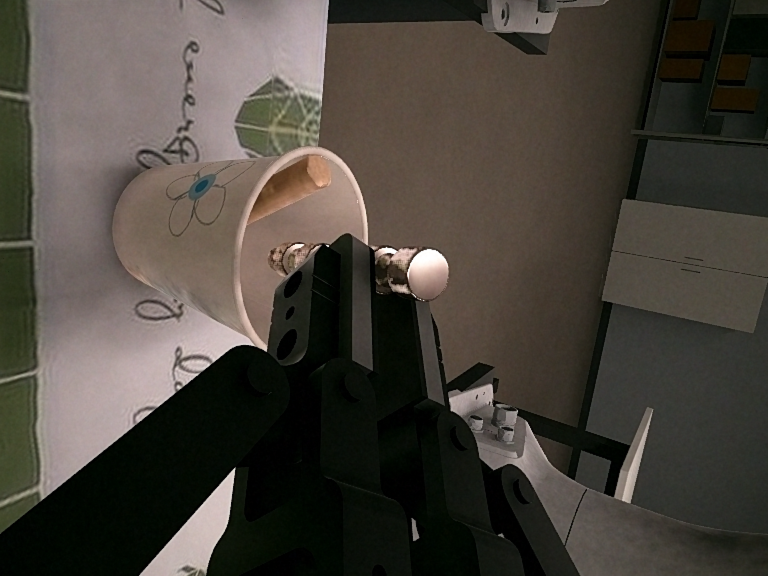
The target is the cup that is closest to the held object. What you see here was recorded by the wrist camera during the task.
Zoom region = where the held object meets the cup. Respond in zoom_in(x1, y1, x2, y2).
zoom_in(60, 60, 470, 470)
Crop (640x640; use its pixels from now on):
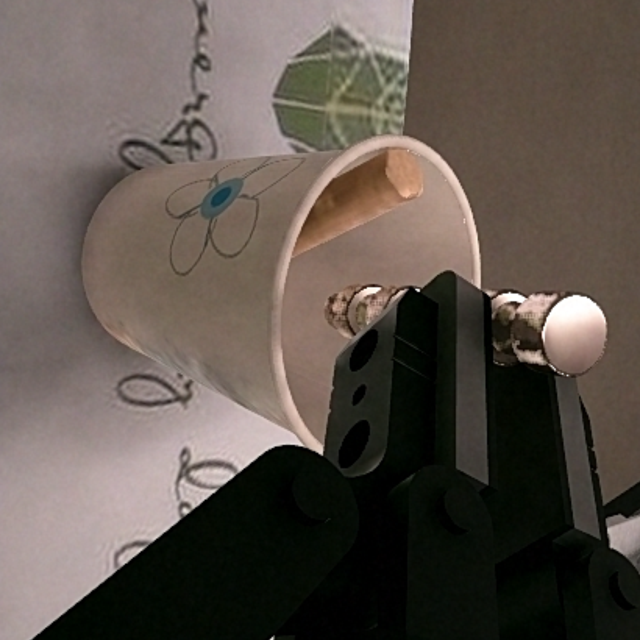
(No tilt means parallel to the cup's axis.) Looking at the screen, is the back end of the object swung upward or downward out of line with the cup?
upward
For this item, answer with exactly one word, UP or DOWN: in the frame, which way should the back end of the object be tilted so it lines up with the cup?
DOWN
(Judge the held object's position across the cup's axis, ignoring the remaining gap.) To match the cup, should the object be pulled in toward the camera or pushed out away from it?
Pushed out
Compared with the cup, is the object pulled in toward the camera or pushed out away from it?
Pulled in
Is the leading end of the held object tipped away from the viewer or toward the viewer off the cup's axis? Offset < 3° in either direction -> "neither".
Away
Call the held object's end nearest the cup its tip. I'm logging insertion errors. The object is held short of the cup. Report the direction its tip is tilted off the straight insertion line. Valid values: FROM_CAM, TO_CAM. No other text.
FROM_CAM
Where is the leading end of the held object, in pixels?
(341, 310)
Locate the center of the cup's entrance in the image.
(390, 312)
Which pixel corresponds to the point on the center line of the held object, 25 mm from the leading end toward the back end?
(394, 316)
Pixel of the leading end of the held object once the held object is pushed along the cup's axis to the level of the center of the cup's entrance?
(333, 308)
